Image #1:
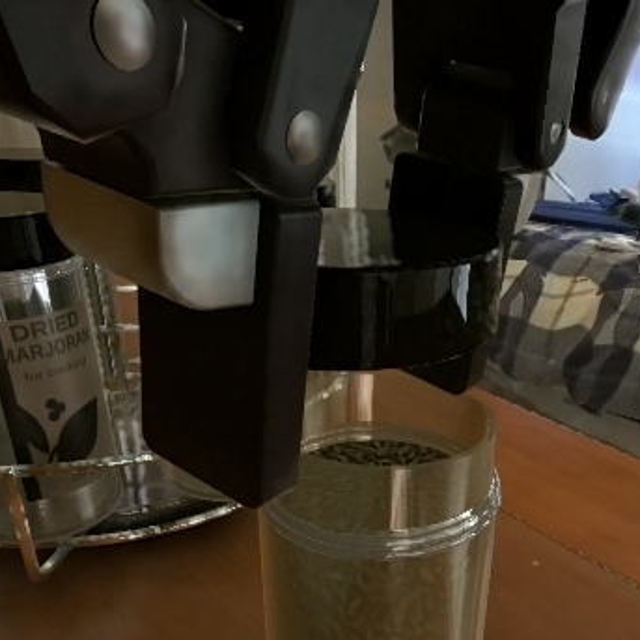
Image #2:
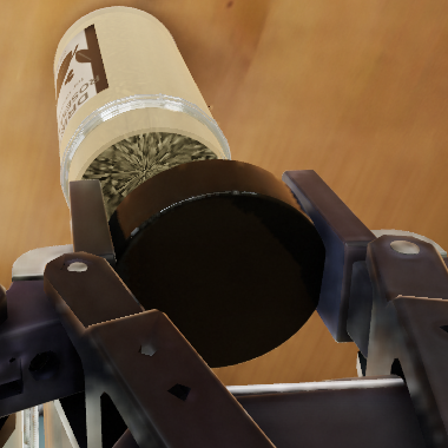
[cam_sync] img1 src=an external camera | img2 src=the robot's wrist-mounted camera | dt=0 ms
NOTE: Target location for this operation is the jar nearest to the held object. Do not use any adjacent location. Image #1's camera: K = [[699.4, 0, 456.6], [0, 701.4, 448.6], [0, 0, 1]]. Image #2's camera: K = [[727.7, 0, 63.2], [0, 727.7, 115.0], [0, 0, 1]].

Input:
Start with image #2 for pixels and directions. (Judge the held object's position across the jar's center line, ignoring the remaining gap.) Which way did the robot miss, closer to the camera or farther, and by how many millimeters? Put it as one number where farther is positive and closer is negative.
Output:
+3.1 mm
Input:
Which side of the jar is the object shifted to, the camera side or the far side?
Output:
The far side, 3.1 mm.
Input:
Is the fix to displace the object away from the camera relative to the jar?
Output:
No
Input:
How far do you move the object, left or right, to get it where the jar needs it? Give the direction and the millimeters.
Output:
7.5 mm left
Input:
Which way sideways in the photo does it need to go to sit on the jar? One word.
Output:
left
